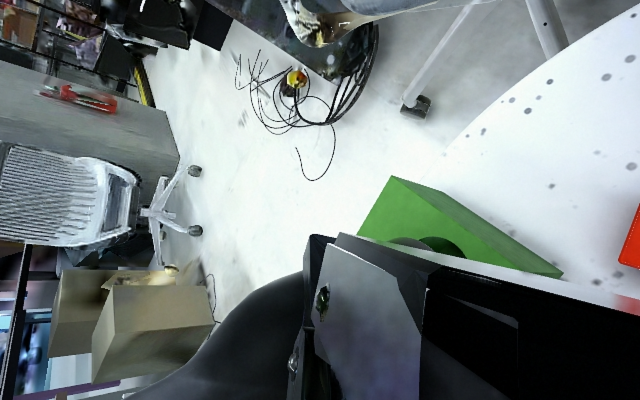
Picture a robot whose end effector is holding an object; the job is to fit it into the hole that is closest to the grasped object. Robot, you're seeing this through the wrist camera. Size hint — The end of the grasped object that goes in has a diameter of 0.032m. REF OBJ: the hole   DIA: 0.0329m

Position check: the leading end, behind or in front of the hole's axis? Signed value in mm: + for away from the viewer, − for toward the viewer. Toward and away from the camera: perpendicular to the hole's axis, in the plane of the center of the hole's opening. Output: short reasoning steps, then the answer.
Leading end at (409, 277), hole at (432, 275)
Gap along the axis ≈ 18.2 mm
Pushed straight in, it lands at (433, 277)
Its miss has a component of 0.8 px toward the viewer
Scale that way ≈ 2.19 px/mm
Offset = 0.8 / 2.19 = 0.4 mm
Final answer: -0.4

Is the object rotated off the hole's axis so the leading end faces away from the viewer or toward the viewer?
away

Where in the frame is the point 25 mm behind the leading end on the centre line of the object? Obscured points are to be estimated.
(373, 298)

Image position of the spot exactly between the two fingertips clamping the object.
(326, 298)

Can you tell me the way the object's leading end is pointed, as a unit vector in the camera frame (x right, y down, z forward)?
[0.67, -0.10, 0.74]

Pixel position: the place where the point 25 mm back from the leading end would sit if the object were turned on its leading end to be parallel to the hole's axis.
(366, 277)
